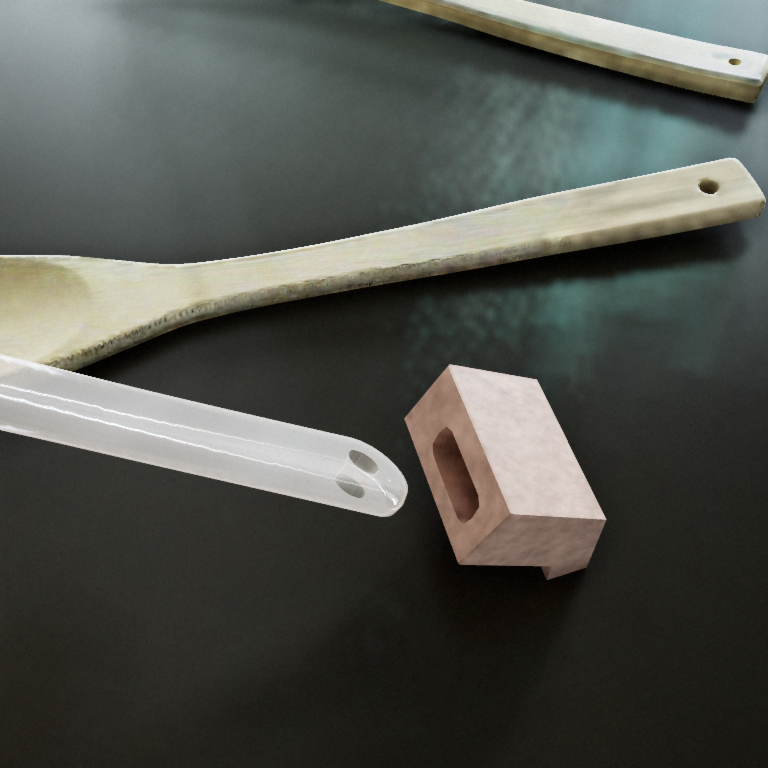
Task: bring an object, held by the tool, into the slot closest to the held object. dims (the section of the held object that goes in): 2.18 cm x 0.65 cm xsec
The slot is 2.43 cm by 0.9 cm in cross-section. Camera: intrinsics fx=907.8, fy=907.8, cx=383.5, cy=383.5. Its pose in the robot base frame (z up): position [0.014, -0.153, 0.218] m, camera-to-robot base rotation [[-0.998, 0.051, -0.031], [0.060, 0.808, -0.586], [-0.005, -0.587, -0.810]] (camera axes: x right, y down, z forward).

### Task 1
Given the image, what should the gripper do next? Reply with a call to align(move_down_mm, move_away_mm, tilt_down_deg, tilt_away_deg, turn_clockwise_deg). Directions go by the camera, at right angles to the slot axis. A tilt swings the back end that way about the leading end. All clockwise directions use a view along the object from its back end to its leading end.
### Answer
align(-3.0, 2.9, 6, 5, 16)

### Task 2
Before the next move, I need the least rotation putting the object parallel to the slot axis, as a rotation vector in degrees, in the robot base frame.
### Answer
[-2, 7, 1]

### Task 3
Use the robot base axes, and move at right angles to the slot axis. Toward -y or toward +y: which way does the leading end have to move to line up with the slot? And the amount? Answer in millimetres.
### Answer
-y, 4 mm

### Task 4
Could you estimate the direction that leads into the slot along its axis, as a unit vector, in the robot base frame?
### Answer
[-0.83, -0.18, -0.53]
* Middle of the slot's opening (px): (454, 474)
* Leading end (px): (398, 483)
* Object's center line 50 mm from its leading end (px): (199, 441)
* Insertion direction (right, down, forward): [0.82, 0.12, 0.56]
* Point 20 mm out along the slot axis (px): (385, 468)
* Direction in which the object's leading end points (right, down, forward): [0.76, 0.22, 0.61]
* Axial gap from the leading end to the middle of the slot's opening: 18 mm
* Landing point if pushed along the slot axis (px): (461, 487)
